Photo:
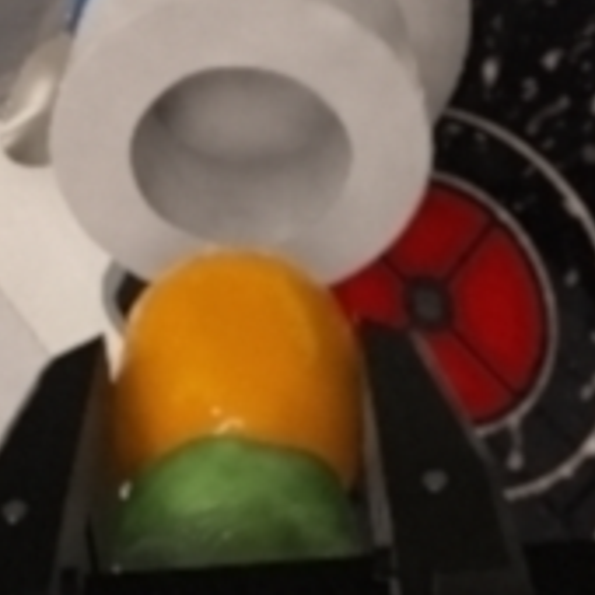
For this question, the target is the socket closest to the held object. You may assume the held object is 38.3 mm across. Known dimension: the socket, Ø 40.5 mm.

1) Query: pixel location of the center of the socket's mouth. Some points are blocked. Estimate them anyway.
(240, 160)
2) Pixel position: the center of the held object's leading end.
(239, 304)
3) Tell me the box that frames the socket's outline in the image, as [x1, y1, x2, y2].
[129, 66, 352, 247]
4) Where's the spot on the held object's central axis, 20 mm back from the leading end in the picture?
(239, 406)
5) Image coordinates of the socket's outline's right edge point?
(352, 164)
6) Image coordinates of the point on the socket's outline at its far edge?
(238, 247)
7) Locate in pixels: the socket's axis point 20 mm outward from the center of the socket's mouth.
(238, 229)
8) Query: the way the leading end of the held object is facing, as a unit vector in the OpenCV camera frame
[-0.01, -0.67, 0.74]
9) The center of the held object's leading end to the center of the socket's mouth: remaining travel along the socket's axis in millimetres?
27.5 mm
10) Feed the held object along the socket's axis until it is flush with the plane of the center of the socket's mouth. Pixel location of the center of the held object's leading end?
(243, 204)
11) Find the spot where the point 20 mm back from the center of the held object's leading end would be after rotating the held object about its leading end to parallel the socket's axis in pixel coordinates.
(237, 394)
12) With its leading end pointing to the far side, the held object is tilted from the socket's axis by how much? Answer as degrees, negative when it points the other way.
-8
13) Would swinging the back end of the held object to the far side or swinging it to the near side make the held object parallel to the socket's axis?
near side
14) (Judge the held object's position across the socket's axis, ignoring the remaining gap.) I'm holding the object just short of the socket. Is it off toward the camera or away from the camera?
It's off away from the camera.
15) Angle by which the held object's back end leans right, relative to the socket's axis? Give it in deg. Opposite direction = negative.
1
